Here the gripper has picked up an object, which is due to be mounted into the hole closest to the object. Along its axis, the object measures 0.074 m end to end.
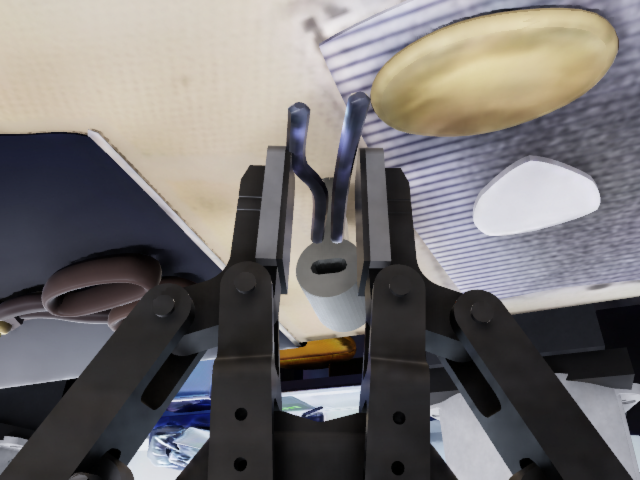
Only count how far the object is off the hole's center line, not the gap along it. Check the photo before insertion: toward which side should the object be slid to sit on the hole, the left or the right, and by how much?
The left, 2.9 mm

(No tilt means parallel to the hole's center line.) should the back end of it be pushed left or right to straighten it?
left

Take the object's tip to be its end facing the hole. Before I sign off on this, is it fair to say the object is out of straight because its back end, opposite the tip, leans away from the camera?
No

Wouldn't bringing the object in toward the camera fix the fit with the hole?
Yes
